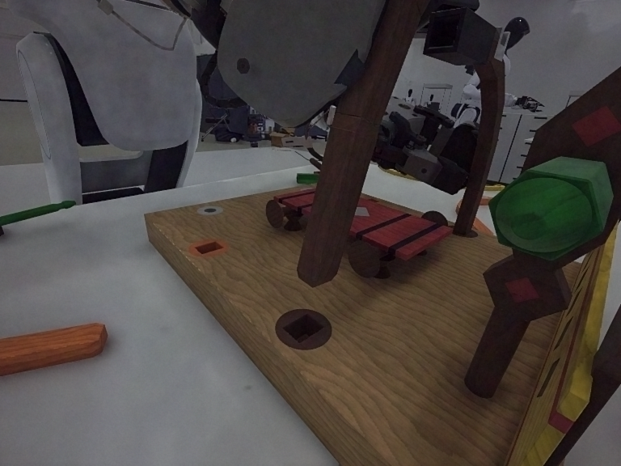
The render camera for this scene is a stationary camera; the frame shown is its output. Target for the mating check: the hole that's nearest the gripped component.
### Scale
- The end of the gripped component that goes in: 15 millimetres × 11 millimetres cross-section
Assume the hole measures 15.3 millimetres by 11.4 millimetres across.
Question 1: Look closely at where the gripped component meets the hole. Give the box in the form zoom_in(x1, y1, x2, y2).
zoom_in(160, 120, 450, 410)
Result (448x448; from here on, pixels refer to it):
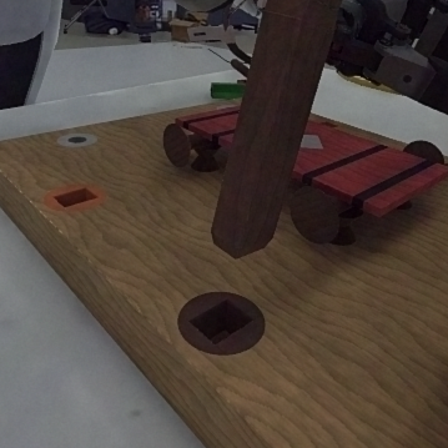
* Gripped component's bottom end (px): (239,246)
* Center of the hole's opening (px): (221,320)
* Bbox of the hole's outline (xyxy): [190, 300, 252, 343]
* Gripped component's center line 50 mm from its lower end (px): (286,69)
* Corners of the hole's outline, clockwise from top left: (190,321), (227,300), (252,320), (214,343)
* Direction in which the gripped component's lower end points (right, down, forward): [-0.22, 0.91, 0.35]
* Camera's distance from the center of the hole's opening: 14.7 cm
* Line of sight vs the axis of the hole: 47°
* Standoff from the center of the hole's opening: 31 mm
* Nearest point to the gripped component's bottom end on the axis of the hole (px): (227,237)
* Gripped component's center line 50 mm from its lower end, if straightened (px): (254,67)
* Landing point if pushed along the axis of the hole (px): (231,330)
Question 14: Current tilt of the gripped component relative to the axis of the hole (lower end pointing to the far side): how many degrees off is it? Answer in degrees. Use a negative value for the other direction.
-4
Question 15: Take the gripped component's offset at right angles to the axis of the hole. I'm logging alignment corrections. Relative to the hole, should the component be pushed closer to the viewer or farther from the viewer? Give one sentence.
It should be pushed farther from the viewer.
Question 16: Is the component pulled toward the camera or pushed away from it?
pulled
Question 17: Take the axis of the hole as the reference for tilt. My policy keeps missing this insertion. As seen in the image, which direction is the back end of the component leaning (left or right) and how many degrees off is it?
Right, 9 degrees
